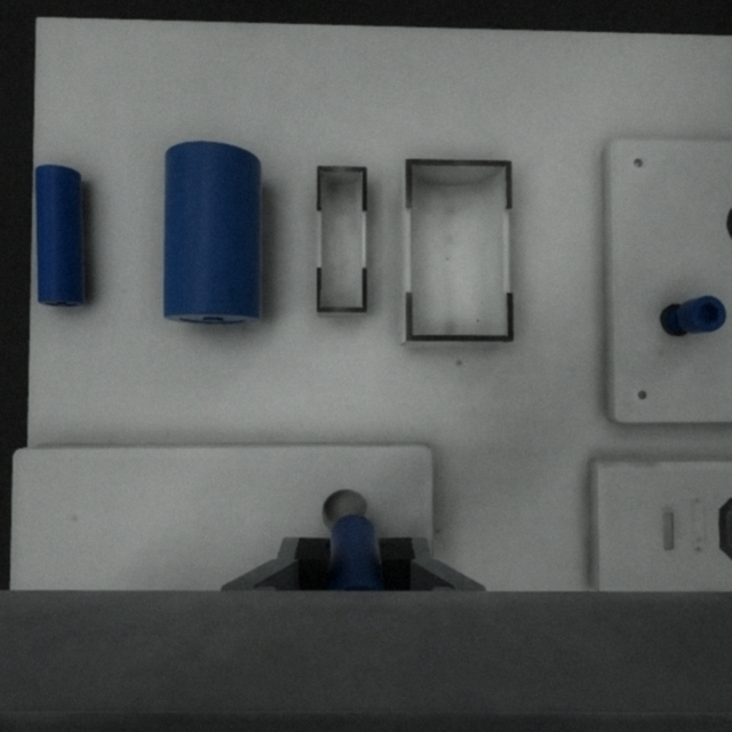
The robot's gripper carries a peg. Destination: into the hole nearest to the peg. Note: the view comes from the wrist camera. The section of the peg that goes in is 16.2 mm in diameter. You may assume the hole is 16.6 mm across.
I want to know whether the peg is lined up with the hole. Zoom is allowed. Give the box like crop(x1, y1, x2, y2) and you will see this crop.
crop(290, 460, 440, 610)
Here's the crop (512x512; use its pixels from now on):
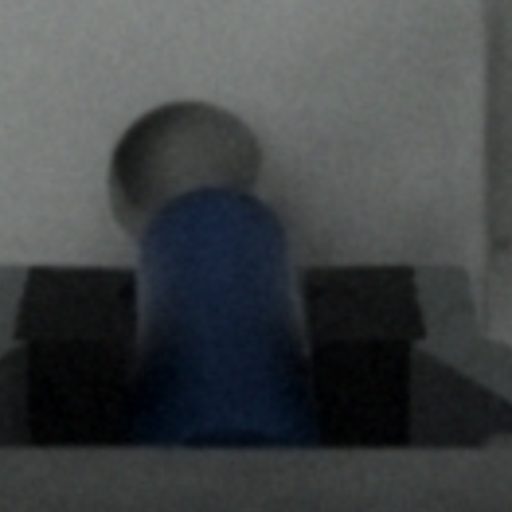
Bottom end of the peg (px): x=214, y=258
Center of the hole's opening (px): x=188, y=181
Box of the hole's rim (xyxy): [109, 102, 267, 262]
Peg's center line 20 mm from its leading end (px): x=219, y=349
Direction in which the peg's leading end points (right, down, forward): [-0.04, -0.12, 0.99]
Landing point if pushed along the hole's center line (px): x=214, y=253
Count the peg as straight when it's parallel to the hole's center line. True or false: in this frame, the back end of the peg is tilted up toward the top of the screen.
False
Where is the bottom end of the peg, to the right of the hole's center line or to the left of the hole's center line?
Right
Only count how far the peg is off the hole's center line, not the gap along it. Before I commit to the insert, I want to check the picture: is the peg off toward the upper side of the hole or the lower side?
It's off toward the lower side in the picture.
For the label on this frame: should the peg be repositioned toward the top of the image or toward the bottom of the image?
Top
